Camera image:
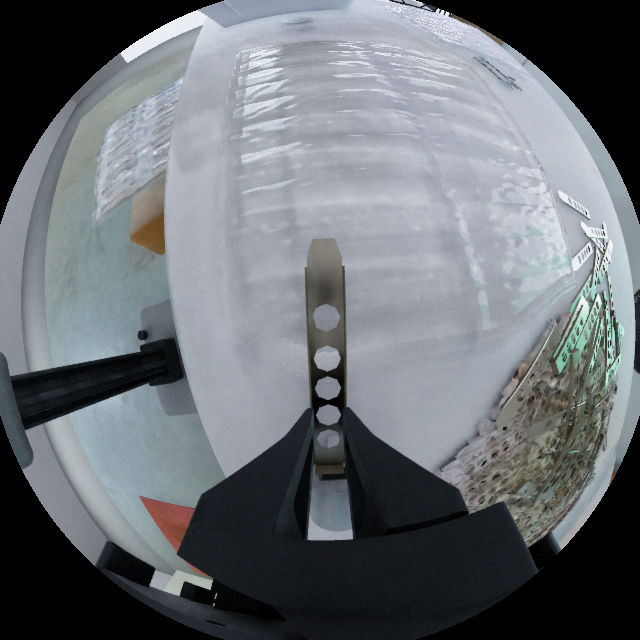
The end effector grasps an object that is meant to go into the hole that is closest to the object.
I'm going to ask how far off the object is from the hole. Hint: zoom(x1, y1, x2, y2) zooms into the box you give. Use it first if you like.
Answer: zoom(240, 380, 400, 540)
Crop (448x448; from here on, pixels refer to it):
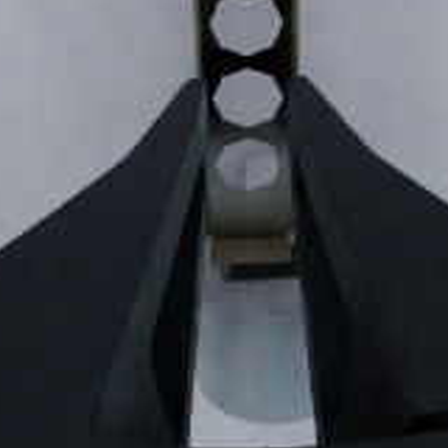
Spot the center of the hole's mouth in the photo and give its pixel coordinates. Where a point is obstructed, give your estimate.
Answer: (275, 260)
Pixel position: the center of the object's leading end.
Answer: (250, 249)
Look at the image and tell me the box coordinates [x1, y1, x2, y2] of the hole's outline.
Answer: [225, 241, 328, 280]
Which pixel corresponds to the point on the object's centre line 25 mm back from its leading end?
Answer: (249, 153)
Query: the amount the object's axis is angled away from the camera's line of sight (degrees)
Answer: 45
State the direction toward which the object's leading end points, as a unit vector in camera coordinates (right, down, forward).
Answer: [0.03, 0.99, 0.13]
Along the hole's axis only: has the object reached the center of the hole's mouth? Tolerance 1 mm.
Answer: no
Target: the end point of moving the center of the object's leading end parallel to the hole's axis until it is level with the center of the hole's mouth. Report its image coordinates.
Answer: (251, 270)
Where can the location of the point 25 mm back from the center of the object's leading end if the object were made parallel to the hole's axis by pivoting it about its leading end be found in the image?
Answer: (247, 144)
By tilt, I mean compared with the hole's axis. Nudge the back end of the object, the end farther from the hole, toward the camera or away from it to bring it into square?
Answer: Away from it
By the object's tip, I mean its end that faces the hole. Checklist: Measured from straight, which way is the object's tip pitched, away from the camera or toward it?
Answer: The tip is pitched 7° away from the camera.
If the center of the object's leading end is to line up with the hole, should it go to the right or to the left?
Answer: right
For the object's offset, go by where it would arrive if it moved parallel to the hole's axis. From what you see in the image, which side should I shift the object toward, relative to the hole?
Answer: The right
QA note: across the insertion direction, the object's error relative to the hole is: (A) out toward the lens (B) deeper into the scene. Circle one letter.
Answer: A
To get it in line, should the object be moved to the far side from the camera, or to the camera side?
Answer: To the far side from the camera, 3.1 mm.
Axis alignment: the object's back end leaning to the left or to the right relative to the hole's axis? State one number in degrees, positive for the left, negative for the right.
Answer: -1
